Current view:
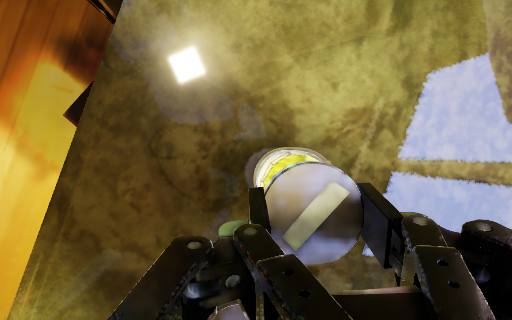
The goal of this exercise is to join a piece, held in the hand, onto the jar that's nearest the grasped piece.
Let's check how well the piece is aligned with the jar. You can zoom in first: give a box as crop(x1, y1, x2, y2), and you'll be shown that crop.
crop(230, 90, 460, 320)
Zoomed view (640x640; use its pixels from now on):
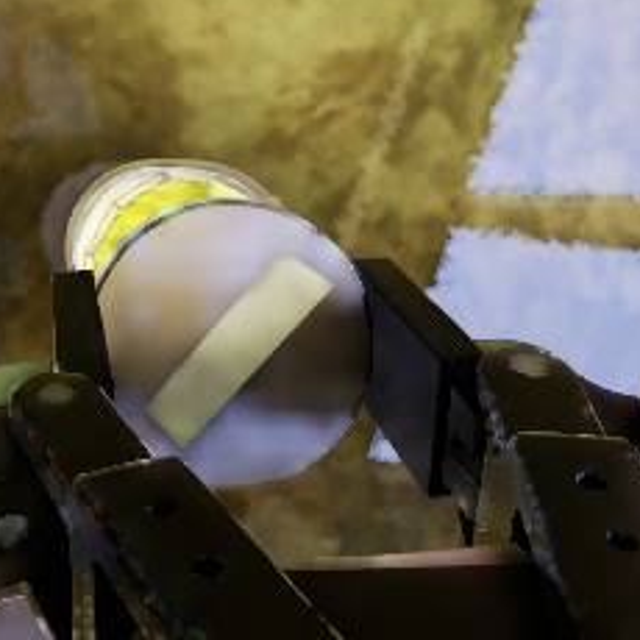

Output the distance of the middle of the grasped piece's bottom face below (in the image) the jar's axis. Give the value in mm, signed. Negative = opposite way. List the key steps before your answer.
Leading end at (220, 333), jar at (200, 284)
Gap along the axis ≈ 3.9 mm
Pushed straight on, it lands at (215, 329)
Its miss has a component of 45.8 px toward the bottom of the picture
Scale that way ≈ 5.88 px/mm
Offset = 45.8 / 5.88 = 7.8 mm
Answer: 7.8

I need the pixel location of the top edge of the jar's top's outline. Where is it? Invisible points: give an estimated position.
(201, 167)

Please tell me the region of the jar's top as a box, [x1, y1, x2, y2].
[87, 169, 312, 397]

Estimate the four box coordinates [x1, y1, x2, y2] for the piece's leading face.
[83, 196, 357, 470]

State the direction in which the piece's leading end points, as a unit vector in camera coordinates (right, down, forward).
[-0.01, 0.01, 1.00]

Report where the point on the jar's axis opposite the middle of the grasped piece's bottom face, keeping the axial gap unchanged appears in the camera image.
(205, 286)

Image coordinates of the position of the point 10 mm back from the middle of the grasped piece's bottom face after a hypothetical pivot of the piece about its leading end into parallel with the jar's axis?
(234, 343)
